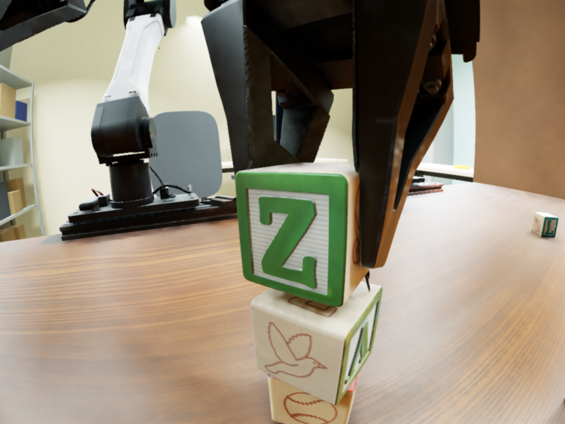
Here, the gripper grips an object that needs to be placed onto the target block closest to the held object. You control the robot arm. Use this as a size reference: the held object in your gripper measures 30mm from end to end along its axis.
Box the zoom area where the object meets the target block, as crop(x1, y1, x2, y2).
crop(120, 100, 410, 390)
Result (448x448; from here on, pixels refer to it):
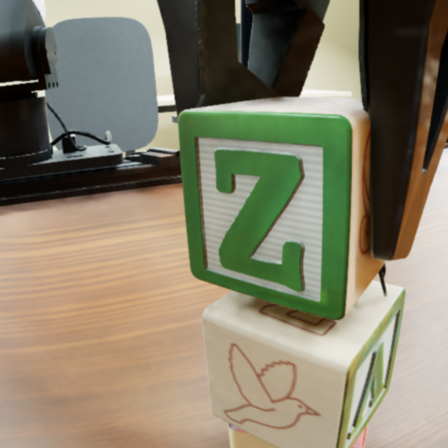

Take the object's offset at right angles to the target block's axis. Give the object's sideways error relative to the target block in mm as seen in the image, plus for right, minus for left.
-1.8 mm

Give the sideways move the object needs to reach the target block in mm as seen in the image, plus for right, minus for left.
+1.8 mm

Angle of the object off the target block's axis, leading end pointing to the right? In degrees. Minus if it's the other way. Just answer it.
1

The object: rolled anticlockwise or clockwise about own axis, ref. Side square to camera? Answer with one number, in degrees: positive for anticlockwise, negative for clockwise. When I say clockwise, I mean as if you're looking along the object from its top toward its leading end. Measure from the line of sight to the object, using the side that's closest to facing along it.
-28

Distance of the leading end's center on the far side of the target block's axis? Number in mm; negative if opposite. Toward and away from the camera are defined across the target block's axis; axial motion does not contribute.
1.7

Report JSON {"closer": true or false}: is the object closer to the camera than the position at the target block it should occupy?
{"closer": false}

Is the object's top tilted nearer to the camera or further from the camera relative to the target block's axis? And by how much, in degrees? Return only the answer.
nearer, 1°

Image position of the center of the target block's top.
(310, 299)

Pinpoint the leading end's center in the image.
(301, 264)

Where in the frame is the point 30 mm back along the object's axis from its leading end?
(300, 105)

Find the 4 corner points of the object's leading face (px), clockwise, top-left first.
(189, 278), (275, 226), (398, 249), (343, 325)

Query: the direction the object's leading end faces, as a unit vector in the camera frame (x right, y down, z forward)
[0.04, 0.97, 0.24]

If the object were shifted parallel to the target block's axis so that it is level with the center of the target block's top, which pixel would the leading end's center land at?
(300, 294)

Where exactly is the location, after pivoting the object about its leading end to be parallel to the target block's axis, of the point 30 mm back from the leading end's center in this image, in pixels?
(302, 105)
